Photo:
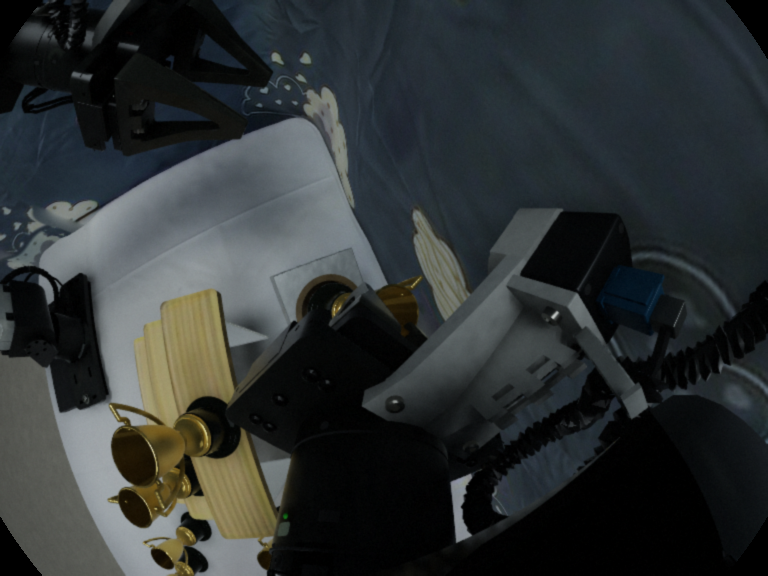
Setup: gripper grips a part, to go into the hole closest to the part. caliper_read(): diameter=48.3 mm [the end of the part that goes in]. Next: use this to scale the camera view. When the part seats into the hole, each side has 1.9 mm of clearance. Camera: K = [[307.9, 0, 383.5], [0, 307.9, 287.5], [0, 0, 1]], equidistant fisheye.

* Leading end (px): (335, 312)
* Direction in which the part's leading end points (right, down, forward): [-0.49, 0.07, 0.87]
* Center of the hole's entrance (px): (331, 310)

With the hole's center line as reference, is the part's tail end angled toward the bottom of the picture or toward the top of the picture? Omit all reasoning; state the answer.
Up
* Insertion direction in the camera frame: [-0.44, -0.02, 0.90]
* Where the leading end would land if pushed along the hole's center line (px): (331, 311)
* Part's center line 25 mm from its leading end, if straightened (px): (345, 315)

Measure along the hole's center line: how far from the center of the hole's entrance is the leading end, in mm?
Hard to tell at this size: probably 0 to 23 mm. A closer look would help.
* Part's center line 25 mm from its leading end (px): (346, 312)
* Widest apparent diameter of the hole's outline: 60 px
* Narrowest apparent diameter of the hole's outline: 57 px
